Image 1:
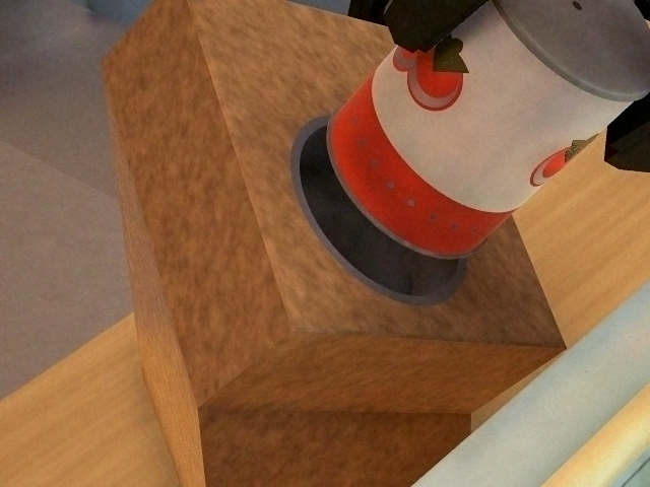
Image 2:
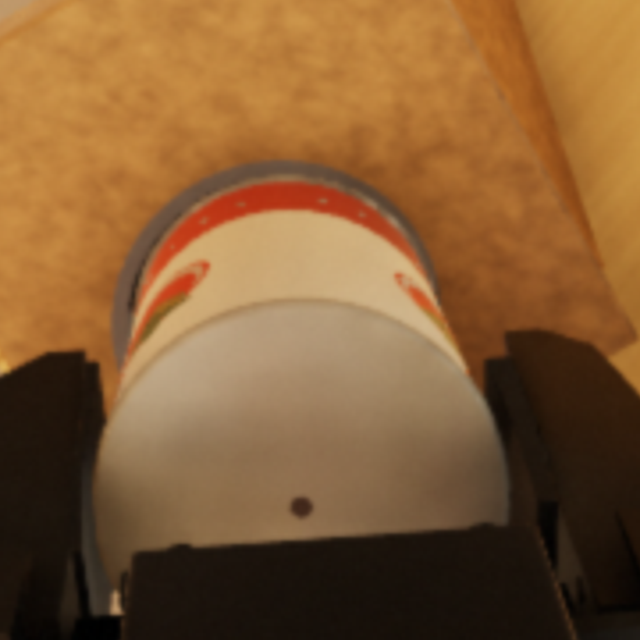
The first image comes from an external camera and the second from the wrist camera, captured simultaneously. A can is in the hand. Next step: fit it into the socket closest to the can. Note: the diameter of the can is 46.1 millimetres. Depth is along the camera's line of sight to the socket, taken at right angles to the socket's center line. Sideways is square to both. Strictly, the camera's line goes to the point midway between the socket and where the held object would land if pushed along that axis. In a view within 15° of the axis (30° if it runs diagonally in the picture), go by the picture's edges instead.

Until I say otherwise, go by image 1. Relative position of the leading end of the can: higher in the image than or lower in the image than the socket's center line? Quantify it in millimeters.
higher, 1.2 mm
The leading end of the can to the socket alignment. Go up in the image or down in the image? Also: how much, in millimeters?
down, 1.2 mm
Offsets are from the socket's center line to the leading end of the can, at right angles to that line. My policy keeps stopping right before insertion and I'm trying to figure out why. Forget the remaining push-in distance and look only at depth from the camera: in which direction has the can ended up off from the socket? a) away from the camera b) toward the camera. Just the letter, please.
a
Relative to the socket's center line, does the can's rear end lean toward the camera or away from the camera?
toward
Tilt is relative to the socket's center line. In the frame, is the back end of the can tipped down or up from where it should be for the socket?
up
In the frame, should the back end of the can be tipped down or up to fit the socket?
down
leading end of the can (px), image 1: (410, 176)
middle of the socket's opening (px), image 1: (381, 207)
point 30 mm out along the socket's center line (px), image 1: (466, 135)
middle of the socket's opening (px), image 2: (277, 321)
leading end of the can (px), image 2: (285, 323)
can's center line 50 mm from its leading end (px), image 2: (298, 468)
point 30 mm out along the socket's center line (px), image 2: (300, 394)
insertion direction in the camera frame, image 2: [-0.09, -0.18, 0.98]
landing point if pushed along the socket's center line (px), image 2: (279, 302)
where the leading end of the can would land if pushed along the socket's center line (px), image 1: (383, 199)
